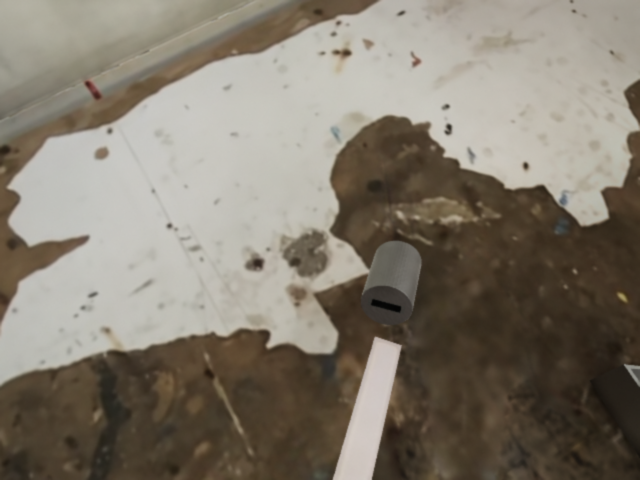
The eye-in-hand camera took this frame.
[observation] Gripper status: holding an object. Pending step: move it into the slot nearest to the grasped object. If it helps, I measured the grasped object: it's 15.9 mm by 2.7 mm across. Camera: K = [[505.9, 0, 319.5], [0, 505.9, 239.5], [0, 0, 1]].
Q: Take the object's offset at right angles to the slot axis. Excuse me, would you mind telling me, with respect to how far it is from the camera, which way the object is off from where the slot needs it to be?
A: Too far from the camera

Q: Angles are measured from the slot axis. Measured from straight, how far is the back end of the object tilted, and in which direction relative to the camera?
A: 3.7°, toward the camera

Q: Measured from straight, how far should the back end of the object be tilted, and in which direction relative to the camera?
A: 3.7°, away from the camera

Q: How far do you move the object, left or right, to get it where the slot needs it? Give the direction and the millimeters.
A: 6 mm left
